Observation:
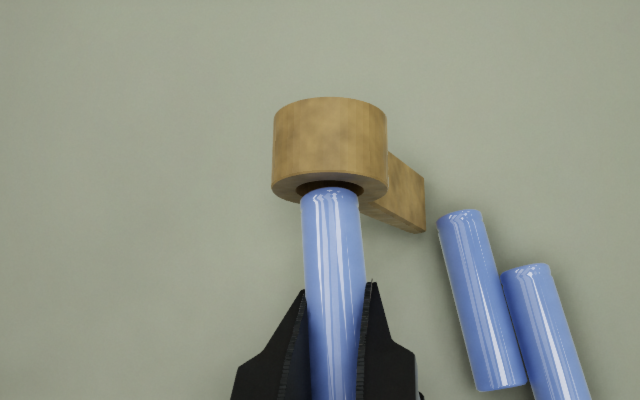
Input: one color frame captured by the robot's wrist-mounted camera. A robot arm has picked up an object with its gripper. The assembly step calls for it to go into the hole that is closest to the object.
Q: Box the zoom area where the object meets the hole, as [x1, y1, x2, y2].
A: [200, 80, 520, 400]
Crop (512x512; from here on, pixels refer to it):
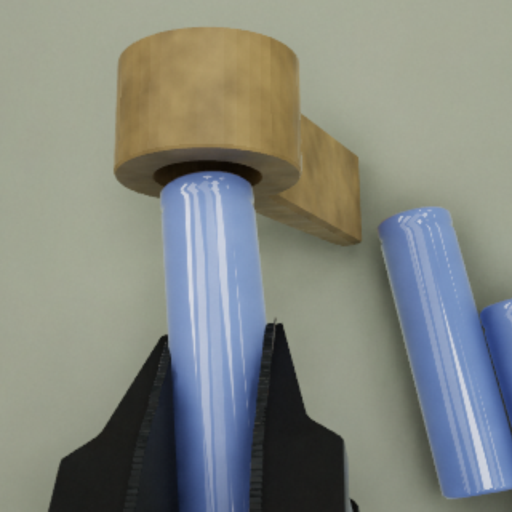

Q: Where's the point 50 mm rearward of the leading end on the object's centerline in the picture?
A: (227, 454)

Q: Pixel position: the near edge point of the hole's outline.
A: (207, 160)

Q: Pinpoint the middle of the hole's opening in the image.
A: (207, 177)

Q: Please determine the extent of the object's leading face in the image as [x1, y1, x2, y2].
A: [159, 168, 252, 208]

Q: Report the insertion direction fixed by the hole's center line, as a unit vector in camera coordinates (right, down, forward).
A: [0.01, -0.96, 0.28]

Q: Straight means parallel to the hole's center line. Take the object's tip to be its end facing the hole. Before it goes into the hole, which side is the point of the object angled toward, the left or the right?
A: It's angled toward the left.

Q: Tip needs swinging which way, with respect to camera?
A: Toward the camera.

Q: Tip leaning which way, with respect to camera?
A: Away from the camera.

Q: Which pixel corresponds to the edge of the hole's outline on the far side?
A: (207, 193)

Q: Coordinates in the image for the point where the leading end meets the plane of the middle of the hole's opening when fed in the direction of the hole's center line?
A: (206, 175)

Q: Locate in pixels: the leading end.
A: (206, 189)

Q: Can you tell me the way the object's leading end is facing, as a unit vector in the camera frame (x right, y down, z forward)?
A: [-0.07, -0.90, 0.42]
